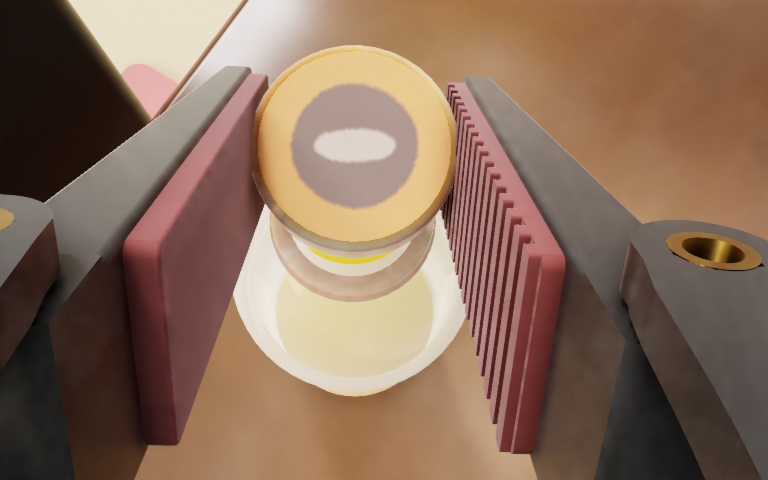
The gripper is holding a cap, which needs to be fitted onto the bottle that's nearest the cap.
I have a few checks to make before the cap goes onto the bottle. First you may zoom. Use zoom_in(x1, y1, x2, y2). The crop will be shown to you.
zoom_in(90, 20, 500, 430)
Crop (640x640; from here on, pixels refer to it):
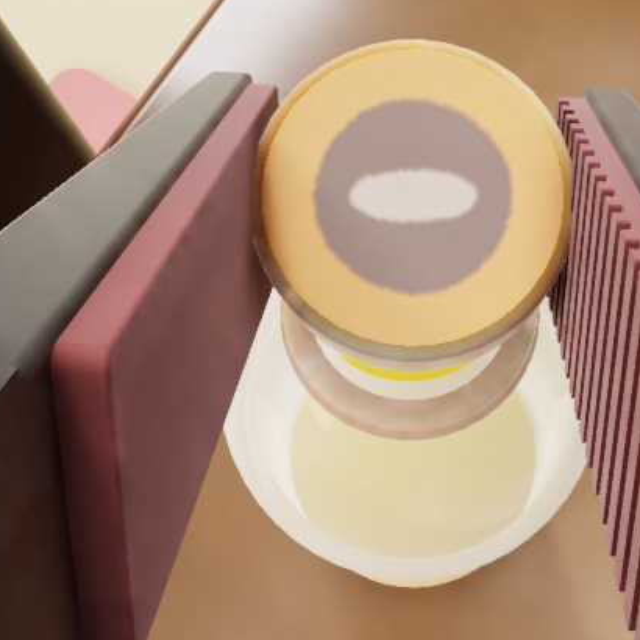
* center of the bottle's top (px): [410, 300]
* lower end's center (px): [413, 223]
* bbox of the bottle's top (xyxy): [282, 181, 536, 426]
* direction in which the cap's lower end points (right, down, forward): [-0.04, 0.09, 1.00]
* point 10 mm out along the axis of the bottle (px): [410, 278]
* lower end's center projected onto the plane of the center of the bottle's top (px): [414, 287]
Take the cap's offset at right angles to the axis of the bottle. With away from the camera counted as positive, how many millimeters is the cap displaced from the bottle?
1.9 mm
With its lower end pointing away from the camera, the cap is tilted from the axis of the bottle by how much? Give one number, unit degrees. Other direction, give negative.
9
